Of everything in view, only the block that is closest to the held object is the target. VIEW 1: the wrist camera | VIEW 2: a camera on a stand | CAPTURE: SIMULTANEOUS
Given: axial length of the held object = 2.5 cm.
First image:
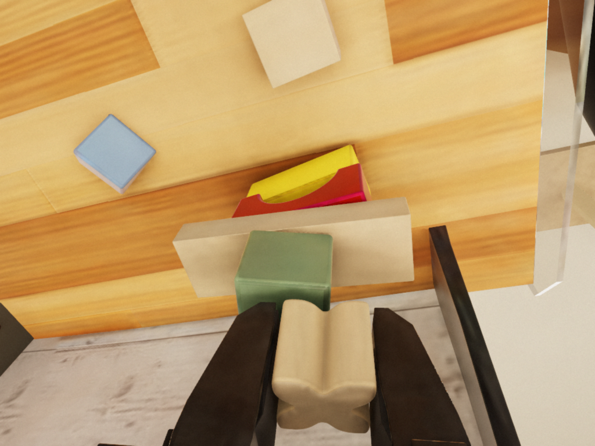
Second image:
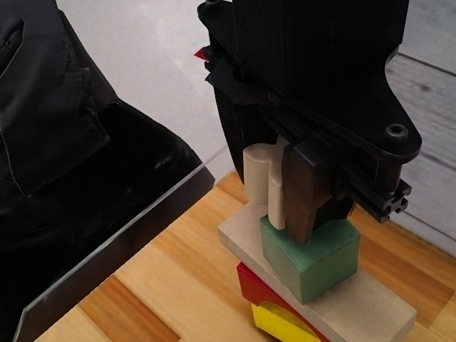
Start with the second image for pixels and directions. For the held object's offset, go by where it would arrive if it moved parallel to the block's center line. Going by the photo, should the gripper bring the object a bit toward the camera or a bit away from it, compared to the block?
A bit toward the camera, 10 mm.

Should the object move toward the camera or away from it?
toward

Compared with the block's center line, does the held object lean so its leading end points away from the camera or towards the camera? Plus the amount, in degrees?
towards, 4°

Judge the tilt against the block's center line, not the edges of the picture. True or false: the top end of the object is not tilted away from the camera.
False

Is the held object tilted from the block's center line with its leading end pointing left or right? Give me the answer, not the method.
left

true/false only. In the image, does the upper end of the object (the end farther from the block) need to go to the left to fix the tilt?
true

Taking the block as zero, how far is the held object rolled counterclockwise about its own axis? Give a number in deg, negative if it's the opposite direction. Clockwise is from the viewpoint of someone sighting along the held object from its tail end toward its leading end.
1
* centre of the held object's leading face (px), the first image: [325, 325]
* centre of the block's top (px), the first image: [282, 319]
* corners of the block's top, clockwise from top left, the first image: [233, 281], [330, 287], [327, 353], [241, 346]
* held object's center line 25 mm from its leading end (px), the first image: [322, 409]
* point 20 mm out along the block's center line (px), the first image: [272, 375]
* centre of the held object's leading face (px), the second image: [285, 200]
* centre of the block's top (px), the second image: [308, 224]
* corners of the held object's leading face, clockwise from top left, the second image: [242, 194], [292, 170], [328, 206], [277, 233]
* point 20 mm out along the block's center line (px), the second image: [308, 191]
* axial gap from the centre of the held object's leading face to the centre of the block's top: 0.3 cm
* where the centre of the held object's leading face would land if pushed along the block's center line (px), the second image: [285, 204]
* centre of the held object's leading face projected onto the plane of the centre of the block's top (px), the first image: [325, 318]

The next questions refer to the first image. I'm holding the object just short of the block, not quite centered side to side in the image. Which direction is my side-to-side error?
Rightward.

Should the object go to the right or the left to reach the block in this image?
The left
